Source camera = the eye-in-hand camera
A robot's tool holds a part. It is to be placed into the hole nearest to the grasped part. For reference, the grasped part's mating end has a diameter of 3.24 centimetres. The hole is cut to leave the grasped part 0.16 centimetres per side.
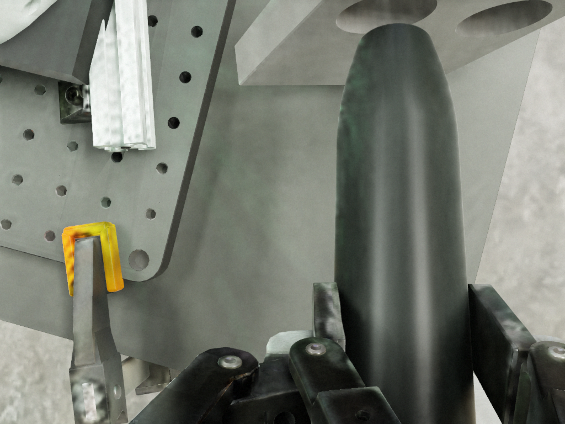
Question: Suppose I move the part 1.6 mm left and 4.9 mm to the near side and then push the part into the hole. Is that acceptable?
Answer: No. That move goes the wrong way. Swing the part's rear end 5.0° right and 16.4° to the far side, pivoting on its leading end. Move the part 1.6 mm left and 4.9 mm to the far side. Then slide it straight in.
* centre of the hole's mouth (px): [385, 14]
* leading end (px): [394, 42]
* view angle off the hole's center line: 69.5°
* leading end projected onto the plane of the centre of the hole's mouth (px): [389, 8]
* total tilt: 17.1°
